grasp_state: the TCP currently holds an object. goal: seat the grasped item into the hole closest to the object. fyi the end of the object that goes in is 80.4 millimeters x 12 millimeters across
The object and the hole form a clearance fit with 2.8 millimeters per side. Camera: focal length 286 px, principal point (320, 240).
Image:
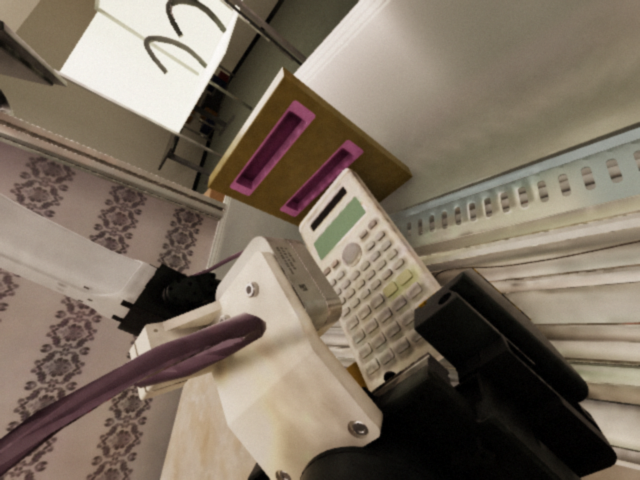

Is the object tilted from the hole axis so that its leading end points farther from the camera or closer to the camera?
farther
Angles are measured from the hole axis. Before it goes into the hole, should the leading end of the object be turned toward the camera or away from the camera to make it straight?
toward
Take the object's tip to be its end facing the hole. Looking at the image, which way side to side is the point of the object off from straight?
Left
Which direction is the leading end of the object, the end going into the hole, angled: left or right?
left
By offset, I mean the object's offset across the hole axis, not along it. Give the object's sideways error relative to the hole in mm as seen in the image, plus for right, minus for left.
+3 mm
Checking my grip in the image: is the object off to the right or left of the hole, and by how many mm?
Right, 3 mm
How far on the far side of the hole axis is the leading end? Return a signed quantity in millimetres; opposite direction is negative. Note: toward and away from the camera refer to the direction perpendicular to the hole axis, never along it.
14
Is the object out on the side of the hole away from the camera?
Yes
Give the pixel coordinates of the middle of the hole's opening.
(318, 183)
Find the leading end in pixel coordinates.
(324, 199)
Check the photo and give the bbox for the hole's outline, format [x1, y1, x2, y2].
[285, 147, 356, 211]
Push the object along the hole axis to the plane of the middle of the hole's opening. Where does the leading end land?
(323, 192)
